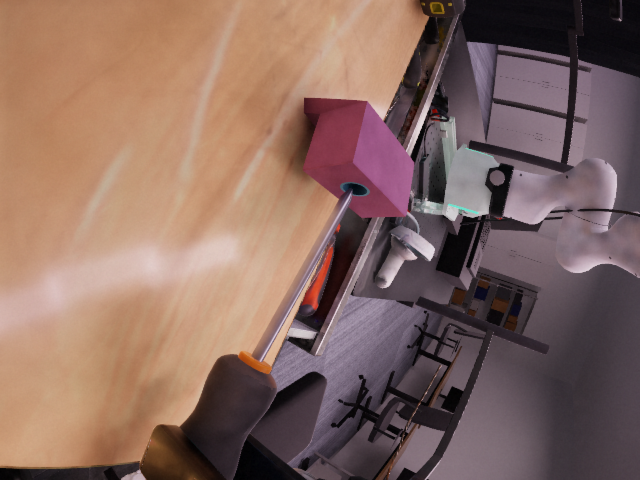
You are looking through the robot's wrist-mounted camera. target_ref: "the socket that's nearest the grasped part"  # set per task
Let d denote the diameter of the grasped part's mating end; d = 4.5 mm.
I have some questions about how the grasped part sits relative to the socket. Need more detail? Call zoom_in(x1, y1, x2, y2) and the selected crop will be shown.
zoom_in(310, 160, 420, 270)
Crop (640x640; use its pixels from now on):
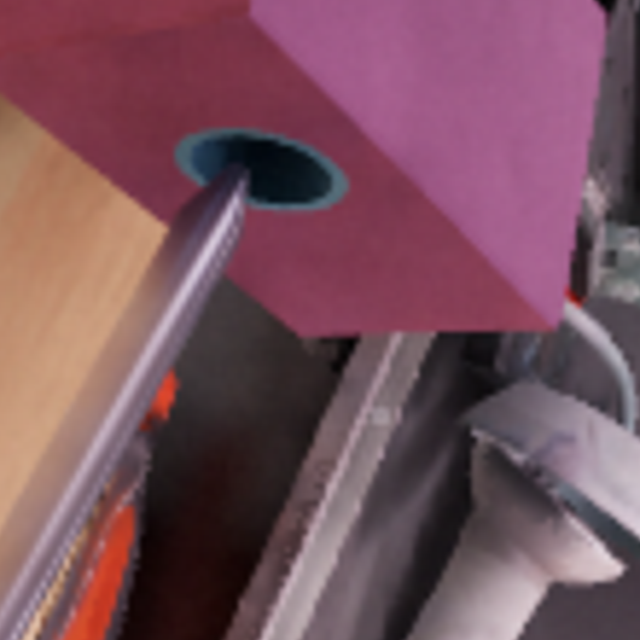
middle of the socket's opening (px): (260, 171)
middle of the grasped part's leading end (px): (240, 170)
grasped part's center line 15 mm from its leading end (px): (131, 361)
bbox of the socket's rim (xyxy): [189, 135, 332, 204]
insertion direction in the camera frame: [0.24, -0.93, 0.27]
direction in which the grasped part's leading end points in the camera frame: [0.48, -0.84, 0.27]
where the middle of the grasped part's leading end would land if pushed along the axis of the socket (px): (245, 149)
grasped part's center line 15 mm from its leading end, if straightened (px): (188, 384)
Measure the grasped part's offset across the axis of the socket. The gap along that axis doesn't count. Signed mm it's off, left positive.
1.3 mm
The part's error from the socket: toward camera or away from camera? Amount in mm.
Toward camera, 2.7 mm.
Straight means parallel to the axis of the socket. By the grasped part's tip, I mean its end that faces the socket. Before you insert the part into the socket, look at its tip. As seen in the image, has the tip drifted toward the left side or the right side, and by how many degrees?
The right side, 15 degrees
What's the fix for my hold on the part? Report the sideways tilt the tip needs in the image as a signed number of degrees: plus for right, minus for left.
-15°
